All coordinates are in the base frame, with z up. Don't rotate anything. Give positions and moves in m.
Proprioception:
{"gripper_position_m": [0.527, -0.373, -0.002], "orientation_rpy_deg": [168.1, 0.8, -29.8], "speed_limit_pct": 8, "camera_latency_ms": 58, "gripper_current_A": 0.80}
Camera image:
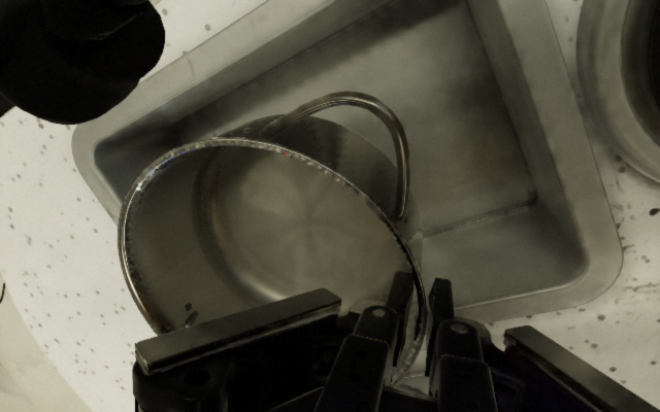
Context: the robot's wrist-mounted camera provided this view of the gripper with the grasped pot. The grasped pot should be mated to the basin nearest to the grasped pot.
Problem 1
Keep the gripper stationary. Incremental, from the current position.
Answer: [0.000, 0.000, 0.000]
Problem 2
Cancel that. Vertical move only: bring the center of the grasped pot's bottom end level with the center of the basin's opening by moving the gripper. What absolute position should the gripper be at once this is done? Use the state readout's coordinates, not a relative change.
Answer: [0.527, -0.373, -0.005]
